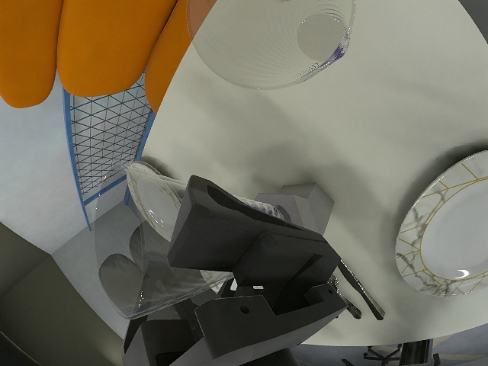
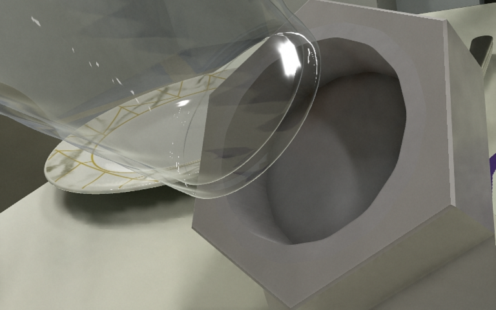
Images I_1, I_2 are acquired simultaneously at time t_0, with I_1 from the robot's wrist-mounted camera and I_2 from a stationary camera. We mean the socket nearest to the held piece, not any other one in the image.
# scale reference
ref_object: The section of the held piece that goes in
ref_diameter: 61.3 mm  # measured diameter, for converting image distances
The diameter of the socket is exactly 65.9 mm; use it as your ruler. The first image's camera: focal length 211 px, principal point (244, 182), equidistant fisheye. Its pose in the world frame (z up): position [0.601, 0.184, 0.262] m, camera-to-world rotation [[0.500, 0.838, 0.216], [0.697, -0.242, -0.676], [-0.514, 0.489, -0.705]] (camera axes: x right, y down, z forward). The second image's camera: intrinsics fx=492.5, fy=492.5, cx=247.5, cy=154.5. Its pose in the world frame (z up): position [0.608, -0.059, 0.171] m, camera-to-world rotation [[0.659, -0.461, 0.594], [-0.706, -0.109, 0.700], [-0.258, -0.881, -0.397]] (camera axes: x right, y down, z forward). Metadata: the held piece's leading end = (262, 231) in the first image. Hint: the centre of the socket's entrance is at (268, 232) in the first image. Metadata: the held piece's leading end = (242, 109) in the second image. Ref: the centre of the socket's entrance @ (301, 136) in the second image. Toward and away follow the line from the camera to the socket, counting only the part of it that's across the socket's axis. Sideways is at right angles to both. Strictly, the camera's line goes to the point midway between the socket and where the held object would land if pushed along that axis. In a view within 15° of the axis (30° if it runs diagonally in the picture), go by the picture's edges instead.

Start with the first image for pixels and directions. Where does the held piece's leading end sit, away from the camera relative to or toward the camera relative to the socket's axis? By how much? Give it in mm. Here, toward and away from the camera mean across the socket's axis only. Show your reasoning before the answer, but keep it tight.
The first image: leading end at (262, 231), socket at (268, 232)
The second image: leading end at (242, 109), socket at (301, 136)
Let g be the gap along the axis, d the offset away from the first image's camera, and s the offset downward in the first image
s ≈ -0.7 mm
In the first image it looks 6.1 mm out along the axis: 0.64 g + 0.77 d = 6.1
In the second image it looks 18.4 mm out along the axis: 0.66 g - 0.74 d + 0.13 s = 18.4
Solving: g = 19.1 mm, d = -8.0 mm
So: Toward, 8.0 mm

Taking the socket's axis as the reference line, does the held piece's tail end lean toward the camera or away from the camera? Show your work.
Leading end at (262, 231)
50 mm back along its center line: (230, 234)
If it were straight, that would be at (223, 226)
The difference has a component of 6.3 px toward the camera
At about 0.75 px/mm, that's 6.3 / 0.75 = 8.4 mm
Its tail end leans asin(8.4 / 50) = 10° that way, so its leading end points away from the camera
So: Toward

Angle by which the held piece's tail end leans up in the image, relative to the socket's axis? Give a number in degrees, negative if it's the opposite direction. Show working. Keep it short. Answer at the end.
Leading end at (262, 231)
50 mm back along its center line: (230, 234)
If it were straight, that would be at (223, 226)
The difference has a component of 7.1 px down in the image
At about 1.17 px/mm, that's 7.1 / 1.17 = 6.1 mm
Its tail end leans asin(6.1 / 50) = 7° that way, so its leading end points up in the image
So: -7

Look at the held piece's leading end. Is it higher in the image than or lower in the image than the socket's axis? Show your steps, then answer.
Leading end at (262, 231), socket at (268, 232)
Gap along the axis ≈ 19.1 mm
Pushed straight in, it lands at (273, 232)
Its miss has a component of 0.7 px up in the image
Scale that way ≈ 0.9 px/mm
Offset = 0.7 / 0.9 = 0.8 mm
So: Higher
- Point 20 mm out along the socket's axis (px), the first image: (255, 231)
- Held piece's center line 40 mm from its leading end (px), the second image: (128, 24)
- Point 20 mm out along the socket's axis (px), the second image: (260, 111)
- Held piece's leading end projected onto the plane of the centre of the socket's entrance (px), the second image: (282, 132)

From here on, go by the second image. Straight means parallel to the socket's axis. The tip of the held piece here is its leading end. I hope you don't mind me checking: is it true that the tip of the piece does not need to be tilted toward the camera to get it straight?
Yes

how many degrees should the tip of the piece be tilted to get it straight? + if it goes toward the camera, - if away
-11°
